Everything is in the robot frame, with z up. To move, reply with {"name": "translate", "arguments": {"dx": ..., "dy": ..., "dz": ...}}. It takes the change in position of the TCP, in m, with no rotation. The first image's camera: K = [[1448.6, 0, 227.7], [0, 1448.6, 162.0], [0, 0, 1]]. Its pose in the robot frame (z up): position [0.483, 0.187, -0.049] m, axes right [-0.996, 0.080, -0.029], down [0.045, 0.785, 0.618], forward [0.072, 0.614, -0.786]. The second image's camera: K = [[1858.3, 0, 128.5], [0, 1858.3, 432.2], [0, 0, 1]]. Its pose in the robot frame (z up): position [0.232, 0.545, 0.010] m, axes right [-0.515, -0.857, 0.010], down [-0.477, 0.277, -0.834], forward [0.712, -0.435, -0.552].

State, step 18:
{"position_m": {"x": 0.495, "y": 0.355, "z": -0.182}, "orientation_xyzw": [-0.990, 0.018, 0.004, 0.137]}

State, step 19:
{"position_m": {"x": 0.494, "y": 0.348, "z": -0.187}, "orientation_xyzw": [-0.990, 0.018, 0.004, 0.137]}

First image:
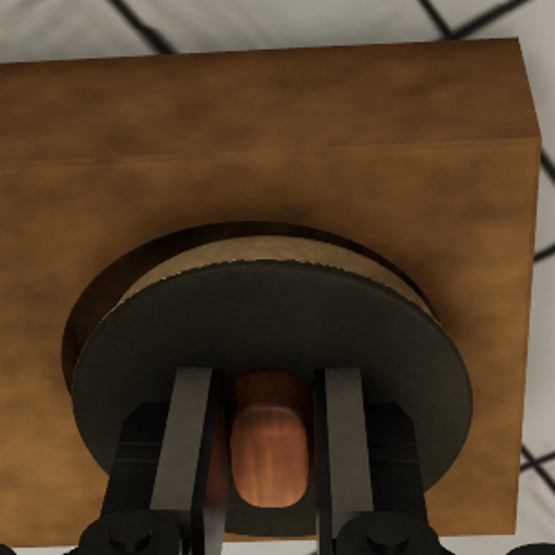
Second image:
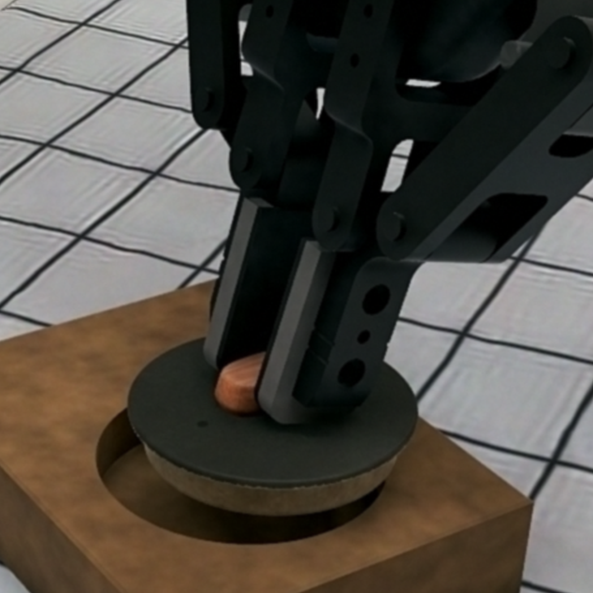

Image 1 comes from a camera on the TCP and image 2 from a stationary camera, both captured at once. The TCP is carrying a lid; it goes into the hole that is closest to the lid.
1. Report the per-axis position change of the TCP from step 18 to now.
{"x": -0.001, "y": -0.007, "z": -0.005}
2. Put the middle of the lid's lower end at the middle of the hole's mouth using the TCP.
{"name": "translate", "arguments": {"dx": 0.003, "dy": 0.005, "dz": -0.003}}
